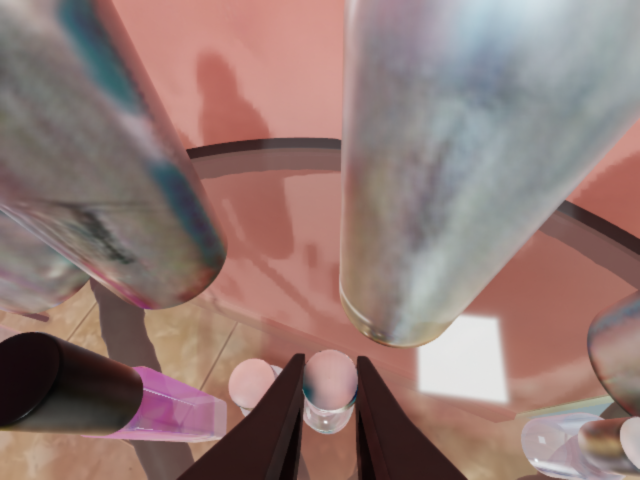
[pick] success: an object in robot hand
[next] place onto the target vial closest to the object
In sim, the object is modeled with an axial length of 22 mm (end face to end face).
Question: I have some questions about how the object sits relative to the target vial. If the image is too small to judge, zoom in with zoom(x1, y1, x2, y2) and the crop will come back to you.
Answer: zoom(280, 320, 380, 420)
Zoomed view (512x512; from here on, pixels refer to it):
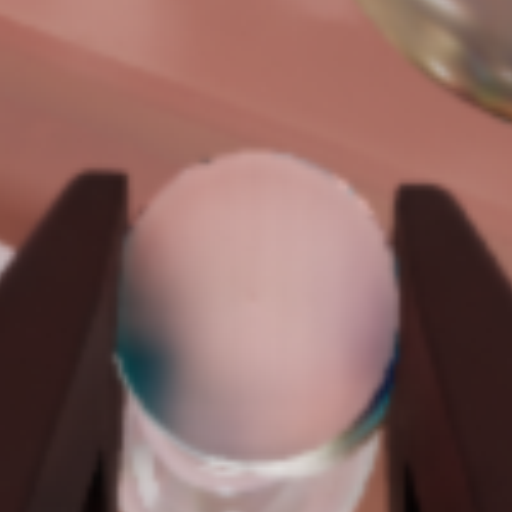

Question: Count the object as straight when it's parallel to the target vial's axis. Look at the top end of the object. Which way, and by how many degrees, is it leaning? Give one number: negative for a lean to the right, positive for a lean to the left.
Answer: +4°

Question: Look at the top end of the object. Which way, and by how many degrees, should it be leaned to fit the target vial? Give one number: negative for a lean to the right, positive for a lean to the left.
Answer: -4°

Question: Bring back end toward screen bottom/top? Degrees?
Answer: Toward screen top, 3°

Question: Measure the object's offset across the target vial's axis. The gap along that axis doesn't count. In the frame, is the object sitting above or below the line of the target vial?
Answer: Above
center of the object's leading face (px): (282, 339)
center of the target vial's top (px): (227, 378)
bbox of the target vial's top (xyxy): [142, 286, 314, 473]
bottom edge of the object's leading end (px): (286, 478)
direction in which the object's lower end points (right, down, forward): [0.11, 0.46, 0.88]
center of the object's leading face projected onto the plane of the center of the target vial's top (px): (283, 361)
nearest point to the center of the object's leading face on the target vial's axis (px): (222, 357)
